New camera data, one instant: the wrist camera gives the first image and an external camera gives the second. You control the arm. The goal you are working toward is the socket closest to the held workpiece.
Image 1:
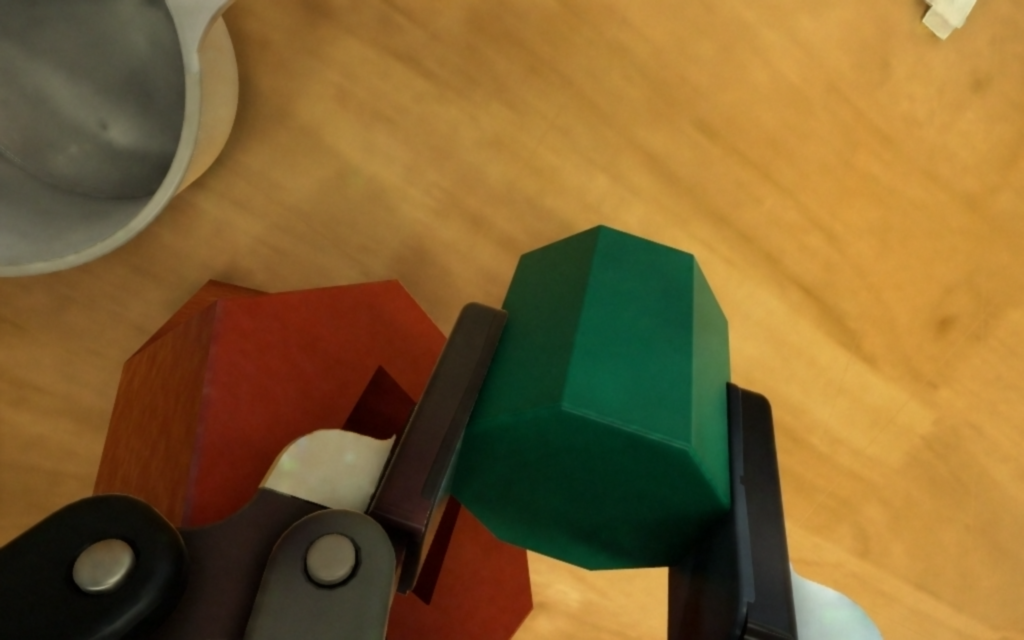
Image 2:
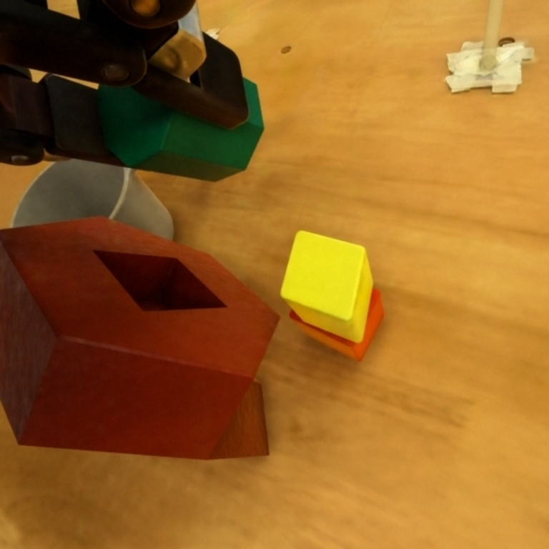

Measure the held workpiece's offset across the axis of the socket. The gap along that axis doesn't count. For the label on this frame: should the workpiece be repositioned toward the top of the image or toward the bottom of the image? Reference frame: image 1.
Bottom
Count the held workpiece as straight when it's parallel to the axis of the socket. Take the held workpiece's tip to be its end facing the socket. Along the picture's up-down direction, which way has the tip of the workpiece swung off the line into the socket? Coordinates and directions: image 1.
Upward
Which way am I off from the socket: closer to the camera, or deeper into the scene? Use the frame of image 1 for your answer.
Closer to the camera.
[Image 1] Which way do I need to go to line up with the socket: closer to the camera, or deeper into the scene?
Deeper into the scene.
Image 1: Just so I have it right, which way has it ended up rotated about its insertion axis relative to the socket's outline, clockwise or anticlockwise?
Anticlockwise
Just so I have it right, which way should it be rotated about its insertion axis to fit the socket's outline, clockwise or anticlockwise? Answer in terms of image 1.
Clockwise
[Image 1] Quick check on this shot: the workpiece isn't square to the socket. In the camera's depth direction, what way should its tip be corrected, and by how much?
Toward the camera, 2°
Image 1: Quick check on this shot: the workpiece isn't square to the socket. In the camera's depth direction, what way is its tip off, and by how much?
Away from the camera, 2°
